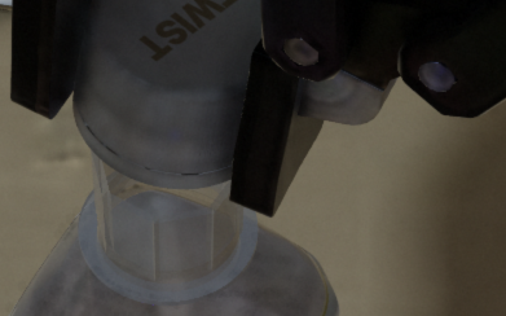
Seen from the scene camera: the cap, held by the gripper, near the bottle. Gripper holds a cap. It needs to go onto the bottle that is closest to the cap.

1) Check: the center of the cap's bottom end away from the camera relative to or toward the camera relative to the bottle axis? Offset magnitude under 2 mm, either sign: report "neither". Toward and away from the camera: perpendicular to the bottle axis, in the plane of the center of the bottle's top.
toward
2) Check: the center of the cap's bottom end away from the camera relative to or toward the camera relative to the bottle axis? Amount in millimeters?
toward, 6.4 mm
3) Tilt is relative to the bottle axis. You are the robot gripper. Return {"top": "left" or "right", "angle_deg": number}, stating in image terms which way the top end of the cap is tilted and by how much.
{"top": "right", "angle_deg": 6}
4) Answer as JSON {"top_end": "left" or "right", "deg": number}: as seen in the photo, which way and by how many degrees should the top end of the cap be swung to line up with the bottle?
{"top_end": "left", "deg": 6}
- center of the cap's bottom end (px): [174, 108]
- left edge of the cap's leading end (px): [72, 101]
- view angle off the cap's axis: 39°
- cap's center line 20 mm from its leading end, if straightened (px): [173, 24]
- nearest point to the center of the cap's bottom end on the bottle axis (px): [167, 77]
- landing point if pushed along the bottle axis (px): [175, 191]
